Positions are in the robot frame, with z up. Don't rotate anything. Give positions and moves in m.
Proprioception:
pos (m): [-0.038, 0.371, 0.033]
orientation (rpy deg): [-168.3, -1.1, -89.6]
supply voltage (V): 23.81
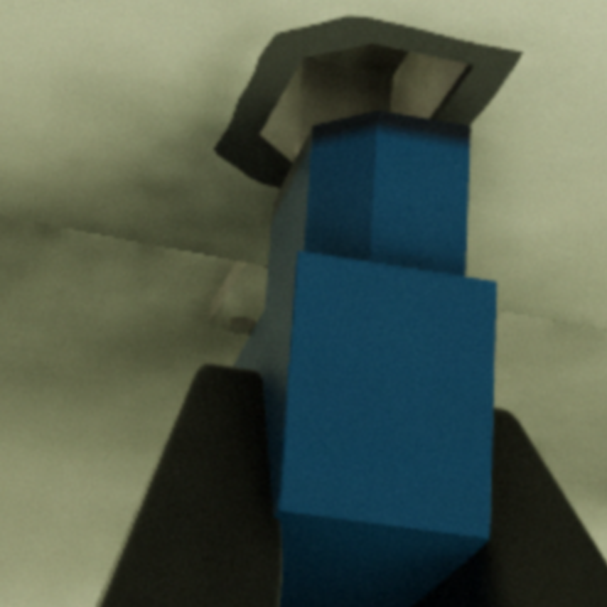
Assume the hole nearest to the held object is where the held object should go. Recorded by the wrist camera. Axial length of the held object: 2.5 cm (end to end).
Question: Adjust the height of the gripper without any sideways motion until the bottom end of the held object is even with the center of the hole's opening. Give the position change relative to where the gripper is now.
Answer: [0.000, 0.000, -0.003]
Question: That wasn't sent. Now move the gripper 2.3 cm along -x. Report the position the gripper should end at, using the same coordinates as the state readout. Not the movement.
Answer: [-0.061, 0.371, 0.033]
